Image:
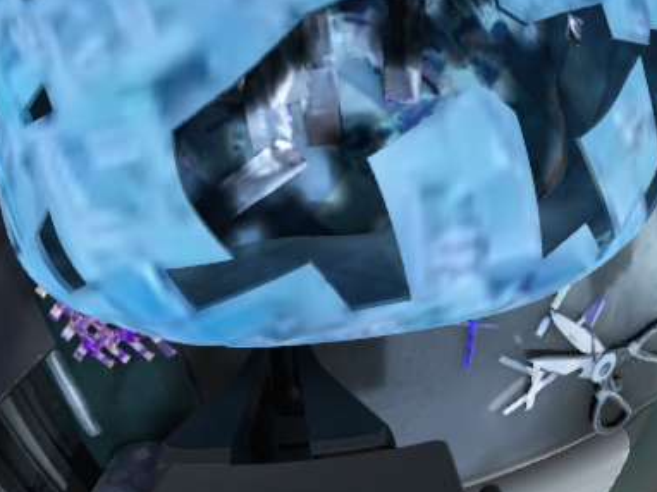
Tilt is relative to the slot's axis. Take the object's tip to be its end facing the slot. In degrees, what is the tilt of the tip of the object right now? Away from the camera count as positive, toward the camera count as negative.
-20°
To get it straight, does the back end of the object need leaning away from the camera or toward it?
Toward the camera
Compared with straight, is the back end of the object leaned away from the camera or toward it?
Away from the camera
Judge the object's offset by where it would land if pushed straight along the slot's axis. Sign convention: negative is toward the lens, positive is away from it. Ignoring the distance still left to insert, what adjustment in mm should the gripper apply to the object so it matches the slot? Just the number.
-10.3
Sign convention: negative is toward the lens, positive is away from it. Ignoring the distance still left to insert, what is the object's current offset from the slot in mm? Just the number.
10.3
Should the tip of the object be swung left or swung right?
It should be swung right.
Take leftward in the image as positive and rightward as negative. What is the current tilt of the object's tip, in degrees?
2°
